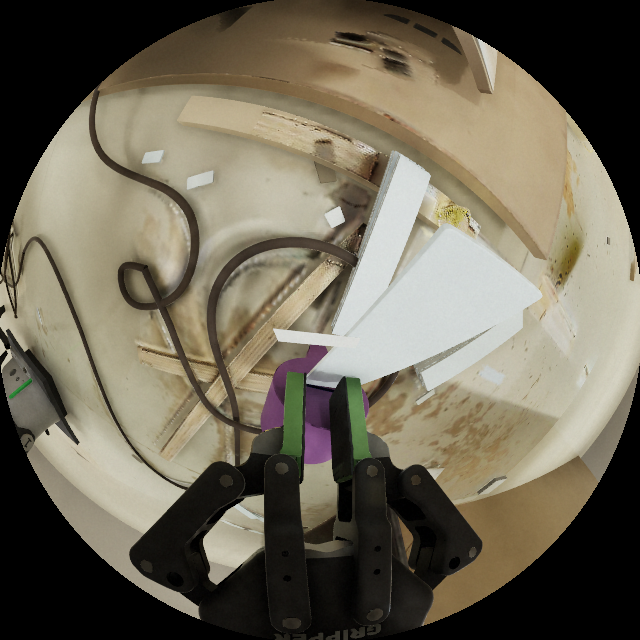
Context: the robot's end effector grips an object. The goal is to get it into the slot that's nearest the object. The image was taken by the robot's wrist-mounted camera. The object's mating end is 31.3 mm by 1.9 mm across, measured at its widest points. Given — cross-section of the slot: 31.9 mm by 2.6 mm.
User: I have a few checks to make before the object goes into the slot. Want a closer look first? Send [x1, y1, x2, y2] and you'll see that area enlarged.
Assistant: [240, 240, 450, 450]
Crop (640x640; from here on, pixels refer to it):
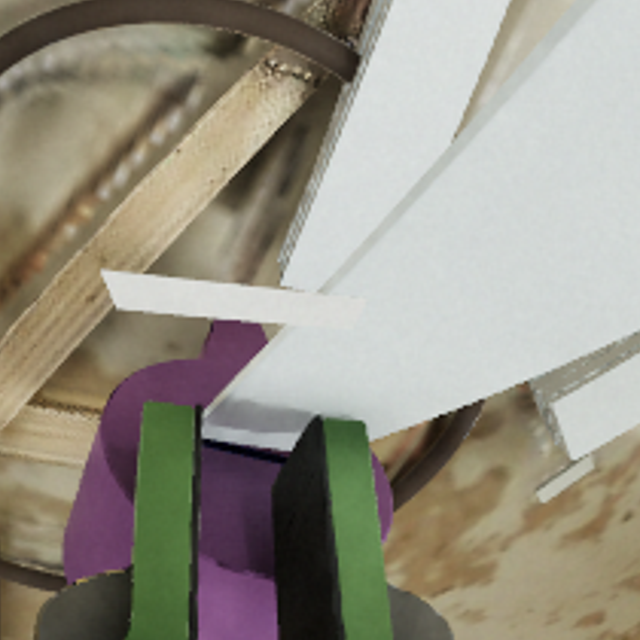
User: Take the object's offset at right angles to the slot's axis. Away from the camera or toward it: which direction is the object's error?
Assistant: Away from the camera.
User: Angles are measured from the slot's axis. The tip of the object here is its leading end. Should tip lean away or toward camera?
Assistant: toward
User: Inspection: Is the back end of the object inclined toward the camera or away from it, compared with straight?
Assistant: The back end is inclined 39° toward the camera.
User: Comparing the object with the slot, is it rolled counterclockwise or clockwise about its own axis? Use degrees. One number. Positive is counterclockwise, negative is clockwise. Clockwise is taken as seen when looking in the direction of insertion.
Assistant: 2
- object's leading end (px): (259, 442)
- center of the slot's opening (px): (255, 453)
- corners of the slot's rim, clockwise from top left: (181, 432), (323, 464), (325, 473), (181, 440)
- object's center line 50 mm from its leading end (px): (347, 391)
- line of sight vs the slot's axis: 52°
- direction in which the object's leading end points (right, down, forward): [-0.23, 0.41, 0.88]
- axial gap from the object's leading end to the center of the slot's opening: 1.8 mm
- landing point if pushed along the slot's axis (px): (256, 448)
